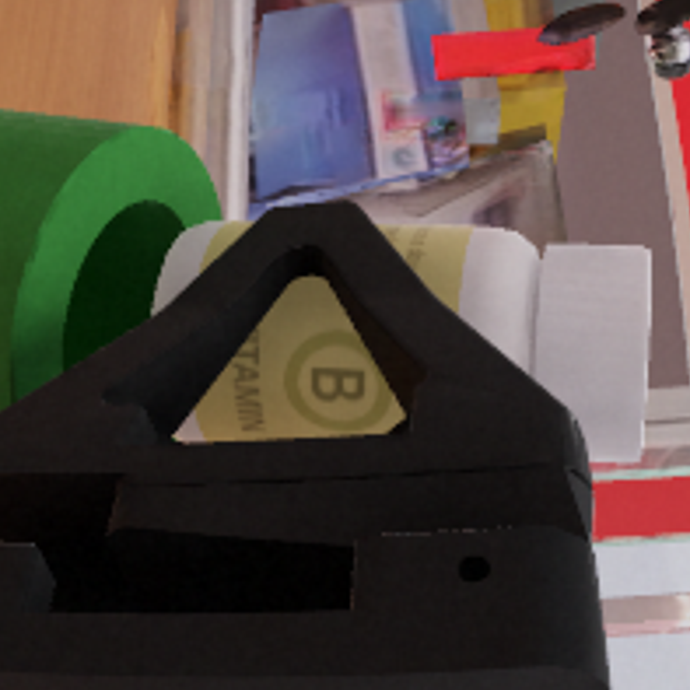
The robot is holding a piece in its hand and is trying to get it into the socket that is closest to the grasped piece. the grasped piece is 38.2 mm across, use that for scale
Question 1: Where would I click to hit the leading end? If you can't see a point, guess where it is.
(186, 333)

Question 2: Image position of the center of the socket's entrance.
(135, 323)

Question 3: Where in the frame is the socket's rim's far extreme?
(191, 335)

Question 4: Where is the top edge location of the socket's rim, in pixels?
(161, 202)

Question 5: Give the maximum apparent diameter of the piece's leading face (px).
215 px

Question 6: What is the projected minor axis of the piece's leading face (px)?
81 px

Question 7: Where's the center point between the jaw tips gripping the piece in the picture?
(330, 305)

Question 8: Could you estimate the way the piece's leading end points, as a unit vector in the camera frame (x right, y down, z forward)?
[-0.94, -0.02, 0.33]

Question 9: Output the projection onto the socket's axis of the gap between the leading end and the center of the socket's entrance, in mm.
4.1 mm

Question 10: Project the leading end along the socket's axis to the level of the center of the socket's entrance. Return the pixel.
(165, 329)

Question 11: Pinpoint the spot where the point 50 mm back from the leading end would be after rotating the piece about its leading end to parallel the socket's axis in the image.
(475, 392)

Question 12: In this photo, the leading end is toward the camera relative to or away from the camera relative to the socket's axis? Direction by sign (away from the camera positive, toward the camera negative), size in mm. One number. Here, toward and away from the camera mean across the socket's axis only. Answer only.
+10.4

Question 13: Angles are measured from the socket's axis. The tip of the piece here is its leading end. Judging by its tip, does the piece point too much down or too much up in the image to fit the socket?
down

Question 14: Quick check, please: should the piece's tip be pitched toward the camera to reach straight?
No

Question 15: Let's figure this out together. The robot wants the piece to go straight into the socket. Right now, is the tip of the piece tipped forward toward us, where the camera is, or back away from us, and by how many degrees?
Forward toward us, 6 degrees.

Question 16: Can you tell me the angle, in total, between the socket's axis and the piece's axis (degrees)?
10°
